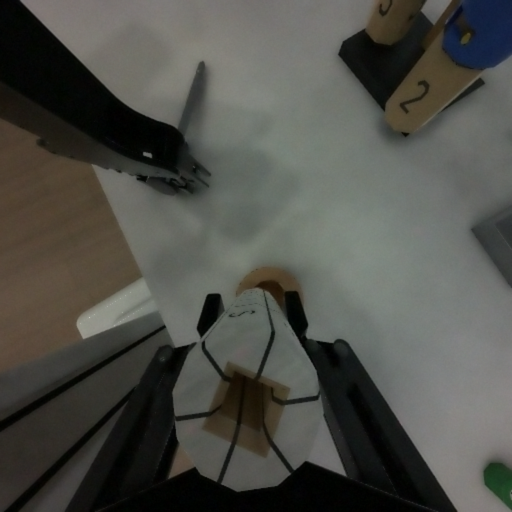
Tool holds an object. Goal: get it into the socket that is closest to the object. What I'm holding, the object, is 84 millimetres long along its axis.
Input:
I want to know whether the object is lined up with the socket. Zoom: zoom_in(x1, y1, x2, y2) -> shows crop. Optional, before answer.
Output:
zoom_in(170, 230, 380, 440)
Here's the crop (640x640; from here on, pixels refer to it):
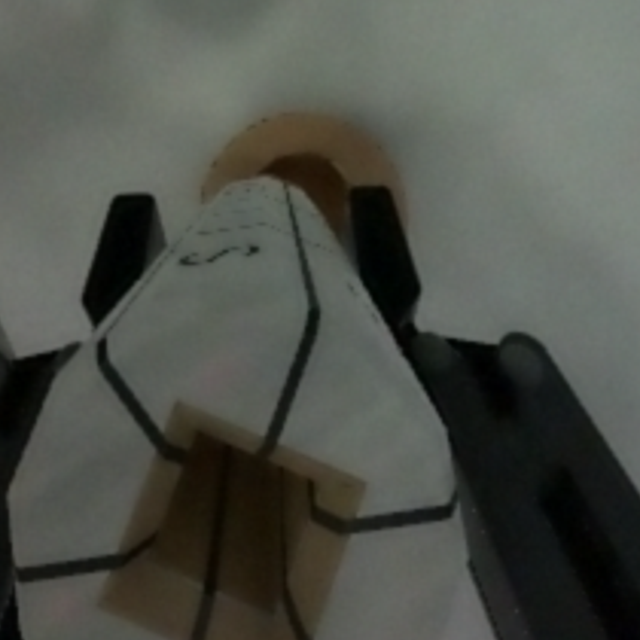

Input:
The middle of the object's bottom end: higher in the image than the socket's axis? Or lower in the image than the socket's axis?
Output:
lower
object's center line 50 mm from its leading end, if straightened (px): (259, 325)
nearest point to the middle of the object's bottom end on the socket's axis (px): (308, 228)

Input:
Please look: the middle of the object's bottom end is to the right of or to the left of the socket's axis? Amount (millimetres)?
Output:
left, 11.3 mm
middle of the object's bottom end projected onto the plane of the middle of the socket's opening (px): (260, 226)

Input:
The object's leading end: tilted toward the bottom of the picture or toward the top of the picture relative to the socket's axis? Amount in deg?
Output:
up, 0.1°
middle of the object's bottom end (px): (260, 239)
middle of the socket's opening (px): (303, 217)

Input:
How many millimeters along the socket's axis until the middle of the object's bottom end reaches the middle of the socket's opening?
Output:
Hard to tell from nearly end-on: about 12 to 27 mm. A side view would settle it.
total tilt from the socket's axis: 1.1°
